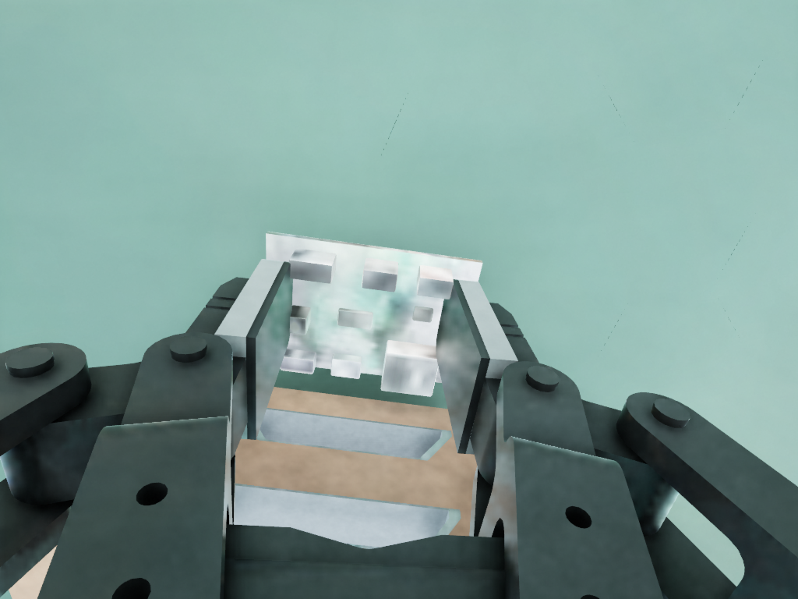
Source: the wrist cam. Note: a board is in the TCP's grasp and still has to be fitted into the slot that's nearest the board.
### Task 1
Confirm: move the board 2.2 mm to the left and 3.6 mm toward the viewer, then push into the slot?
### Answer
No. Swing the board's back end 3° away from the viewer, pivoting on its leading end. Then make that move, and slide it straight in.

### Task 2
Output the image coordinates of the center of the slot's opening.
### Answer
(345, 433)

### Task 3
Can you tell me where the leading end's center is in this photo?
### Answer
(359, 379)

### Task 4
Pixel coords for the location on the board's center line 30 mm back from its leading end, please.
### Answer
(370, 284)

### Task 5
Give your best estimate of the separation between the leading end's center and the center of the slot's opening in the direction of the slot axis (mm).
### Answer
16.5 mm

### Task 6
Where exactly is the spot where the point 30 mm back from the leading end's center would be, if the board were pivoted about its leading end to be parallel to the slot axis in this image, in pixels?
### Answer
(372, 281)

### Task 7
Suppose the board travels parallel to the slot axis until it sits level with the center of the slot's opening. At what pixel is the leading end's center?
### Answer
(353, 425)
